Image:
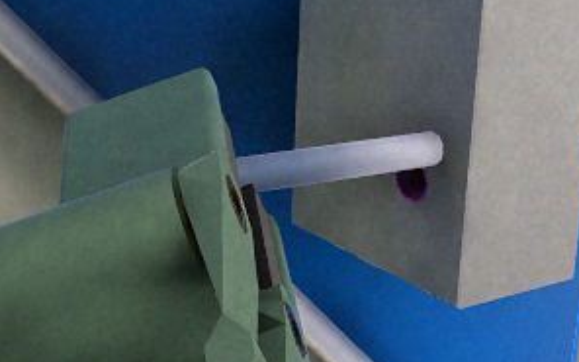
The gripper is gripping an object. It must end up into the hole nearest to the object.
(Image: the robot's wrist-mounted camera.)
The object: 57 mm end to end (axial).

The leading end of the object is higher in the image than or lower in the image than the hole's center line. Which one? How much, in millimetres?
Higher, 4.8 mm

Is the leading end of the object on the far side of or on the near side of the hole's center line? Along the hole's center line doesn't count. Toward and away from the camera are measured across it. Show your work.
Leading end at [437, 147], hole at [411, 179]
Gap along the axis ≈ 1.0 mm
Pushed straight in, it lands at [441, 147]
Its miss has a component of 35.2 px to the near side
Scale that way ≈ 3.67 px/mm
Offset = 35.2 / 3.67 = 9.6 mm
Final answer: Near side

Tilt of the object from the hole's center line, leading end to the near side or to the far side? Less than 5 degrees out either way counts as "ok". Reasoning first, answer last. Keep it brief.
If it were straight, the object would be seen about 49° from end-on
It's seen about 61° from end-on
Its tail end leans 61 - 49 = 12° to the far side, so its leading end points to the near side
Final answer: Near side

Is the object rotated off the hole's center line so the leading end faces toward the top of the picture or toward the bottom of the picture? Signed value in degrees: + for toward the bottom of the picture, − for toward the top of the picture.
2
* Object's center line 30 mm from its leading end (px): [278, 167]
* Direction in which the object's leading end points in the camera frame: [0.92, -0.12, 0.36]
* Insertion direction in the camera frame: [0.83, -0.13, 0.55]
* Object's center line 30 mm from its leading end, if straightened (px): [296, 170]
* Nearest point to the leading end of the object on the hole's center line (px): [407, 180]
